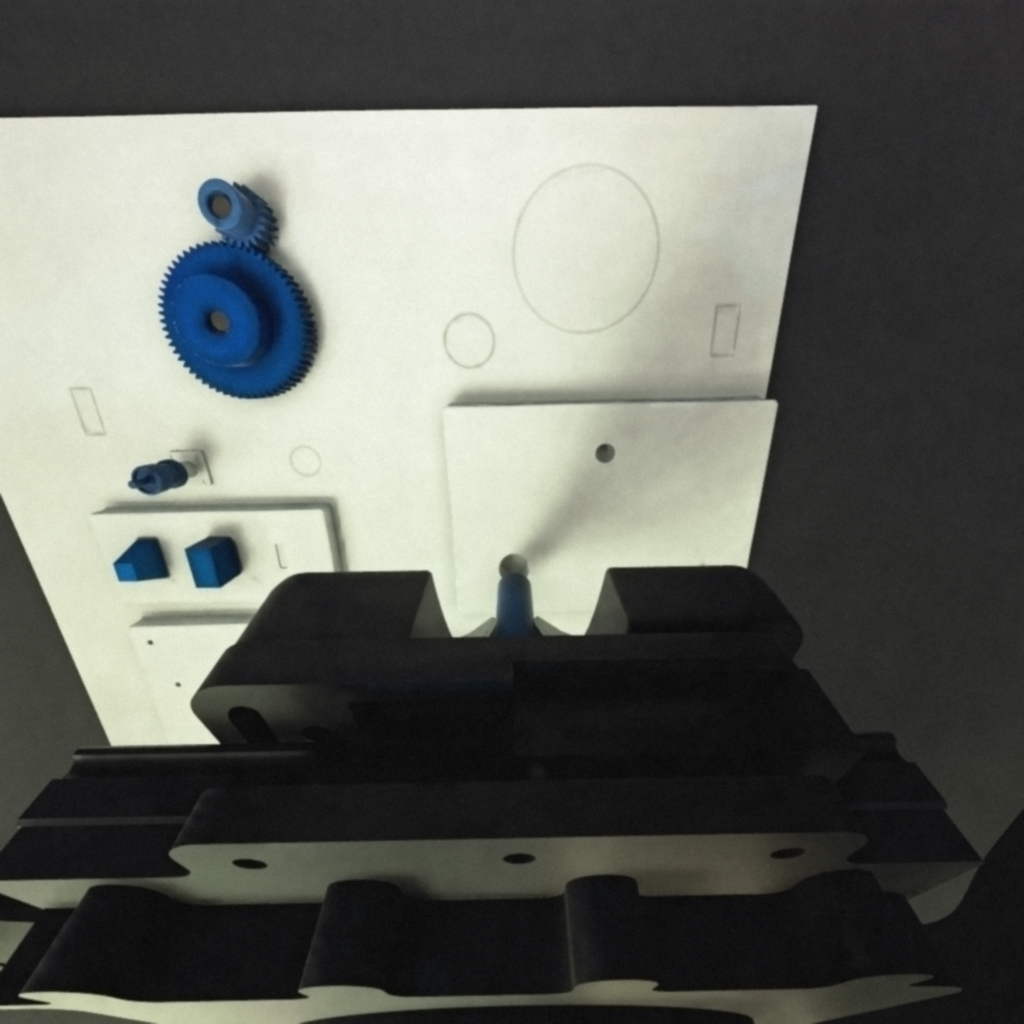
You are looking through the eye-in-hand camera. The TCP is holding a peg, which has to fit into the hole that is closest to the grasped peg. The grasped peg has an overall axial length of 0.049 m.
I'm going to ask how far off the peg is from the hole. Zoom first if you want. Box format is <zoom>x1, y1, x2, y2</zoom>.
<zoom>450, 540, 570, 660</zoom>
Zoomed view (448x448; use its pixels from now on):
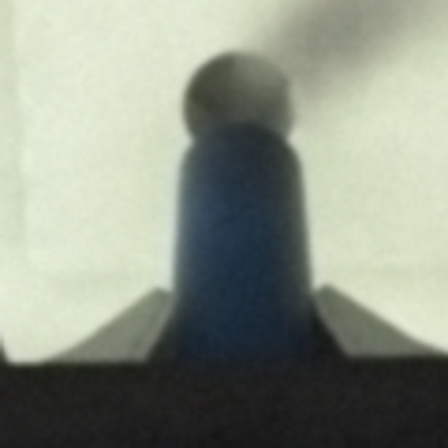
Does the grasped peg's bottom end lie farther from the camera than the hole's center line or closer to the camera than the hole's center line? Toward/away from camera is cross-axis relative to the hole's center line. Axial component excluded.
Farther
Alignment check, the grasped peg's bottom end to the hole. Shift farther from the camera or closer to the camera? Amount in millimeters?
1.9 mm closer
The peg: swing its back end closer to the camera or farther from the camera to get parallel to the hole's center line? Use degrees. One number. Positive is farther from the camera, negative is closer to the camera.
-1.5
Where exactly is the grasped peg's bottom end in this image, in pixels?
(240, 175)
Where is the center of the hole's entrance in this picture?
(238, 108)
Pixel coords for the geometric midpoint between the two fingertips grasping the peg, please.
(236, 319)
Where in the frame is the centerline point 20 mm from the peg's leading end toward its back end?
(242, 265)
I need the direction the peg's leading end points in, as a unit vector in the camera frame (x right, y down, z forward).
[0.00, -0.34, 0.94]
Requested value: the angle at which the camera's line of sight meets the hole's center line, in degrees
26.4
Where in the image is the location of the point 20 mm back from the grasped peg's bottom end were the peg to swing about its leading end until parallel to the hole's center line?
(243, 261)
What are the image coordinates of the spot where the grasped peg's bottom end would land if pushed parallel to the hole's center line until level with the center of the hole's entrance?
(239, 120)
